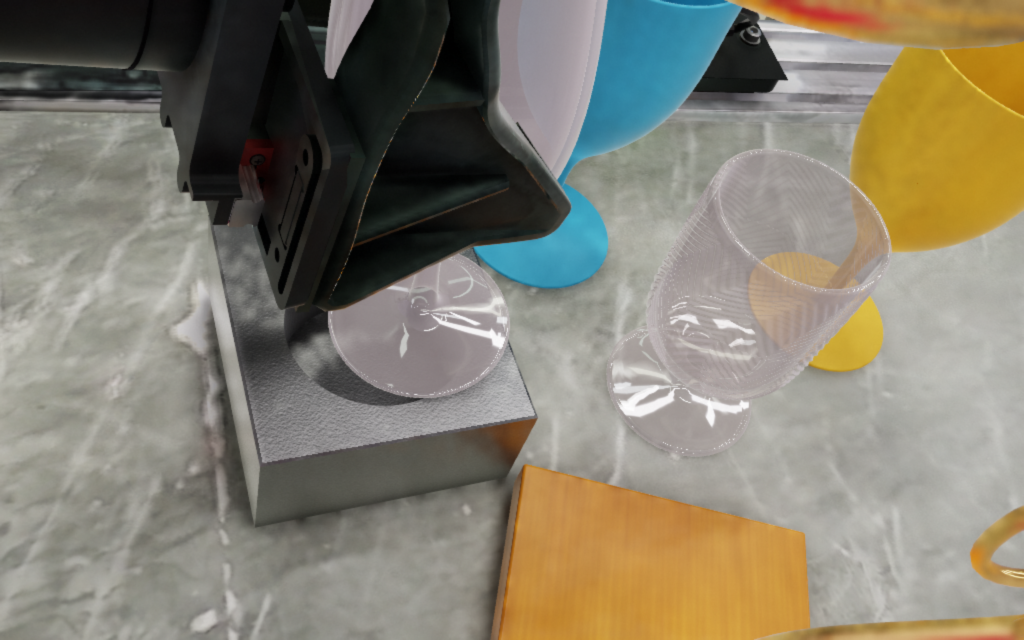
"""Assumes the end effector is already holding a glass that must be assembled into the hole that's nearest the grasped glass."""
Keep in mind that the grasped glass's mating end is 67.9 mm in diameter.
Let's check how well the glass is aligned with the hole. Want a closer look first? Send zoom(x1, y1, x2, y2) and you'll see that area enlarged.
zoom(250, 120, 720, 590)
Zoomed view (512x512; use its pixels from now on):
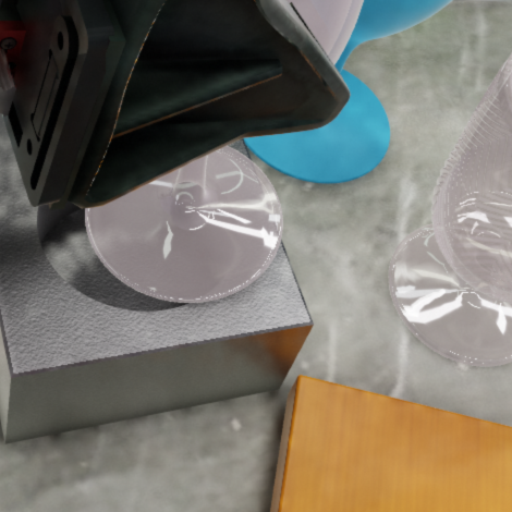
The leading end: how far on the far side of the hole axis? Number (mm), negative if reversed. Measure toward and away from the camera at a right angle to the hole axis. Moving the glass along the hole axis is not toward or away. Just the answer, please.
3
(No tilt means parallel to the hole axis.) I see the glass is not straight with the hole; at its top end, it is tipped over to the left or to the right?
It is tipped to the left.
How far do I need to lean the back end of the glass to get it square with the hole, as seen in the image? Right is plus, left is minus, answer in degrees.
4°
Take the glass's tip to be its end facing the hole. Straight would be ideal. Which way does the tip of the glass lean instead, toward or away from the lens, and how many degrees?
Away from the lens, 3°
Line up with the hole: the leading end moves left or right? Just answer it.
left
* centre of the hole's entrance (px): (139, 224)
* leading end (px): (185, 217)
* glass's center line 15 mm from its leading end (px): (188, 193)
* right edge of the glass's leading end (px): (280, 238)
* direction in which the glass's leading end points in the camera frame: [-0.17, 0.54, 0.82]
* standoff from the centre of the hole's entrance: 6 mm
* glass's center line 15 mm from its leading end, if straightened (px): (192, 191)
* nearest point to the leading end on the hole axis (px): (142, 214)
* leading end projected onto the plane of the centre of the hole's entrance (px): (182, 226)
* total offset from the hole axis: 15 mm
